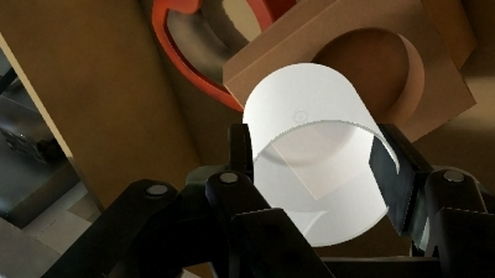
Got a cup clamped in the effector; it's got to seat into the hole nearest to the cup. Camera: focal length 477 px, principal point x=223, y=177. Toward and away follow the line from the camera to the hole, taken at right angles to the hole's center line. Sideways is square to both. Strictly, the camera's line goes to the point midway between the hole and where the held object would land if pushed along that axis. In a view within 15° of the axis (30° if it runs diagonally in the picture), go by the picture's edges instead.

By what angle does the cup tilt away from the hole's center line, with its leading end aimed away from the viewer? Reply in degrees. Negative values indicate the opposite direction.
-3
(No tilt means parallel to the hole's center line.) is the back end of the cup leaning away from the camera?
yes
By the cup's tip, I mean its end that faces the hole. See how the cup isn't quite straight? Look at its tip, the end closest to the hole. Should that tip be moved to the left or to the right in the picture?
Left
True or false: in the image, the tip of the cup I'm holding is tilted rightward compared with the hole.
True
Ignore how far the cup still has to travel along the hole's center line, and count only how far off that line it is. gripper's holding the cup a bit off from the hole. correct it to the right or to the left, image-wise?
to the right
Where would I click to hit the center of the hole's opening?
x=362, y=90
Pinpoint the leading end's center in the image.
x=300, y=116
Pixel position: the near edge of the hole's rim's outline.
x=335, y=37
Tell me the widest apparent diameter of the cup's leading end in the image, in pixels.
115 px
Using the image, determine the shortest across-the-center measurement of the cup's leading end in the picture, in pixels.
99 px
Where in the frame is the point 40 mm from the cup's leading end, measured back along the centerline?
x=317, y=173
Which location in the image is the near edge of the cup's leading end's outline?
x=272, y=70
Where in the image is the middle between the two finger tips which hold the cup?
x=307, y=147
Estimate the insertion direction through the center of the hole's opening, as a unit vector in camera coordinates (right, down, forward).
[-0.01, -0.50, 0.86]
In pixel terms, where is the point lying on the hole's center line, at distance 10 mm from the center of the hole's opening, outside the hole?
x=369, y=99
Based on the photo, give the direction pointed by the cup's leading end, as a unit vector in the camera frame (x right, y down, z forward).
[0.00, -0.57, 0.82]
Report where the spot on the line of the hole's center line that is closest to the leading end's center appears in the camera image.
x=364, y=93
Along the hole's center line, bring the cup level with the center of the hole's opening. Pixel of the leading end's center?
x=298, y=112
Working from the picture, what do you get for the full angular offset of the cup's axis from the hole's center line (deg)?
4 deg
